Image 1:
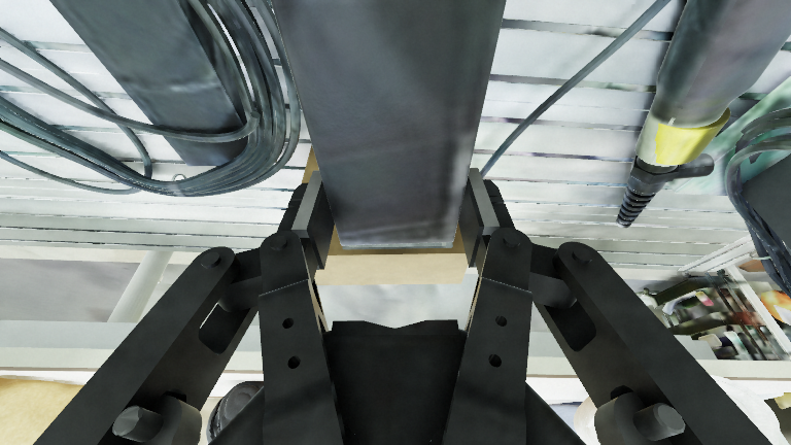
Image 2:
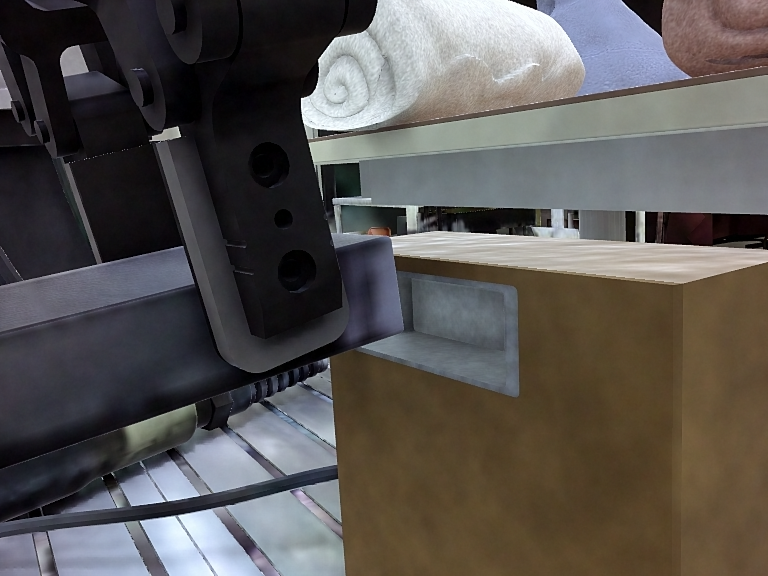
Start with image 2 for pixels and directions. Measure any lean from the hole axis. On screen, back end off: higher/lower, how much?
Lower, 6°
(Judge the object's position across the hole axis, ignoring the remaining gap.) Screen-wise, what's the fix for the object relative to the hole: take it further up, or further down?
Take it further down on the screen.
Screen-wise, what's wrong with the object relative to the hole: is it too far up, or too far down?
It's too far up on the screen.
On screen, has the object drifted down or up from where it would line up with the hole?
Up
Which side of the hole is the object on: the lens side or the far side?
the lens side
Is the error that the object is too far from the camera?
No
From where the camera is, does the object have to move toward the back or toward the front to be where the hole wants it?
back
